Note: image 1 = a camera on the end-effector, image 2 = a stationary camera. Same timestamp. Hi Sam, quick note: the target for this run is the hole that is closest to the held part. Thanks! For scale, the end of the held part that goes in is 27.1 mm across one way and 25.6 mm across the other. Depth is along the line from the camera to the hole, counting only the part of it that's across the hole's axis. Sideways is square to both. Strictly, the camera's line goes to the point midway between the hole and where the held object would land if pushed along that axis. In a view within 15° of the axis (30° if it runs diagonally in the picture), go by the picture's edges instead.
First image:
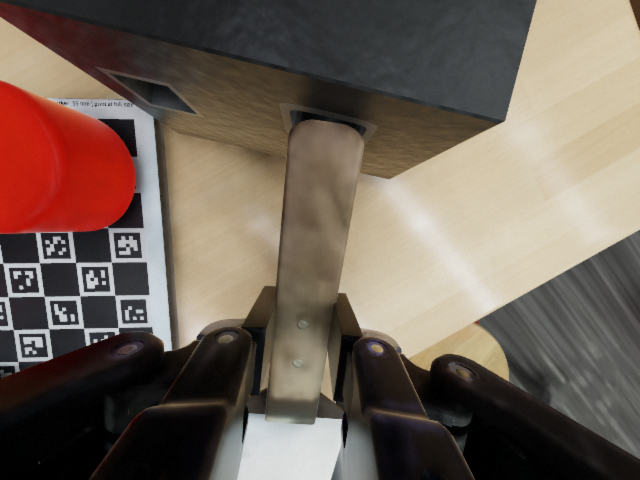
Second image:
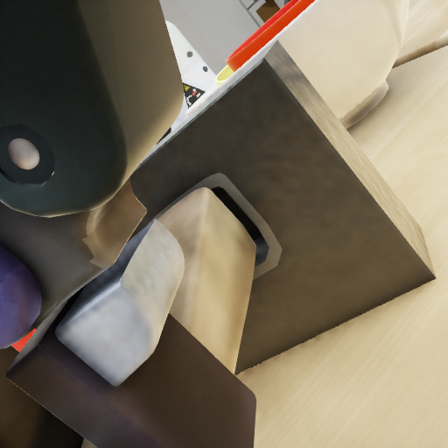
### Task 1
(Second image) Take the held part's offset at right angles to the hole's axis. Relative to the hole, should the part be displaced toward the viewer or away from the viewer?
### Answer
Away from the viewer
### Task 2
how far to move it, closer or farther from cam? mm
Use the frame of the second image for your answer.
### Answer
farther, 1.8 mm
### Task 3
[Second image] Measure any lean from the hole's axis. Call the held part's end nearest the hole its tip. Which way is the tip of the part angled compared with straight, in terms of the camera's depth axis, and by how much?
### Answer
Away from the camera, 4°
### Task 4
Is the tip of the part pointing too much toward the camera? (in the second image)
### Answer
No
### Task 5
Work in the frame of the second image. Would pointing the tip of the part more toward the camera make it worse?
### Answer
No
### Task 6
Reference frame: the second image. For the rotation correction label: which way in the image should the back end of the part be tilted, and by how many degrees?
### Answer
Left, 2°
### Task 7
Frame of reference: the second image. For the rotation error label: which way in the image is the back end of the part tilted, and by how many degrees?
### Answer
Right, 2°
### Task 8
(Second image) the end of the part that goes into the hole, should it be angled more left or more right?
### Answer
right
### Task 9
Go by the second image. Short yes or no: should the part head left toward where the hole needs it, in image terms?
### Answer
No
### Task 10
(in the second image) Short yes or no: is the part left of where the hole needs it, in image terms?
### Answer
Yes
